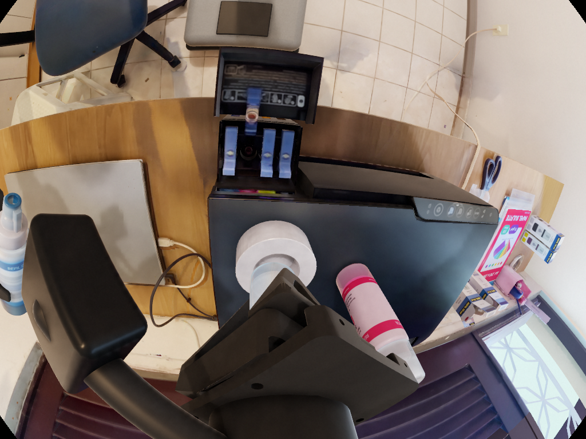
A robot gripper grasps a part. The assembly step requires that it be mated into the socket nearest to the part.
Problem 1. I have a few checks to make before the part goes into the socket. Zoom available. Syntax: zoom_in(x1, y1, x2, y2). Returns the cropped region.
zoom_in(230, 210, 340, 320)
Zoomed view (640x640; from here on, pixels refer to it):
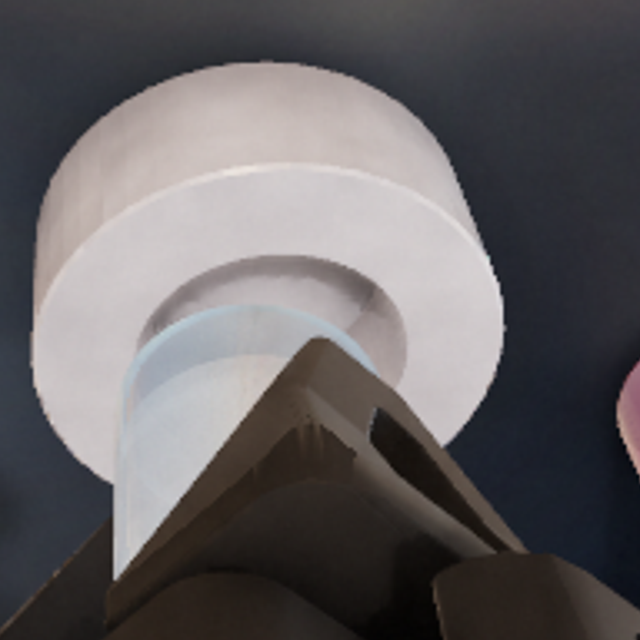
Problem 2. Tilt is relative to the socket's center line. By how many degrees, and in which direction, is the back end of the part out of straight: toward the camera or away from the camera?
10°, toward the camera
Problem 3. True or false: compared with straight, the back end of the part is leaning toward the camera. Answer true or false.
true
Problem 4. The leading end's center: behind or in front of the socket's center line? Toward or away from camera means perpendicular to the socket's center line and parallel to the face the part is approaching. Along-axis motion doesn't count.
in front
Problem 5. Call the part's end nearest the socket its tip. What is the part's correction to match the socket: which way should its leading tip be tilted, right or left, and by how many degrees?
Left, 3 degrees
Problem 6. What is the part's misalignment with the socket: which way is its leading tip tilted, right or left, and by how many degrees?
Right, 3 degrees
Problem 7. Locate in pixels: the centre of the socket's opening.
(272,363)
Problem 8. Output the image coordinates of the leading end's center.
(251,417)
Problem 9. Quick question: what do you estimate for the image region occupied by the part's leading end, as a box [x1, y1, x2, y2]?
[115, 301, 385, 522]
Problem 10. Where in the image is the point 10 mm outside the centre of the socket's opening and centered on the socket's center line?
(280,411)
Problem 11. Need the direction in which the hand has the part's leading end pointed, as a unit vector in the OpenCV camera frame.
[-0.11, -0.34, 0.94]
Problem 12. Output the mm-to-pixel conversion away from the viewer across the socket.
5.2
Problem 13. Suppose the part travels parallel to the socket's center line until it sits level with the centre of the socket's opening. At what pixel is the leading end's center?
(240,345)
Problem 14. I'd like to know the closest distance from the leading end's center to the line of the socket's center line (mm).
6 mm
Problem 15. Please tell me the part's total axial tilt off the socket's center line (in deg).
10°
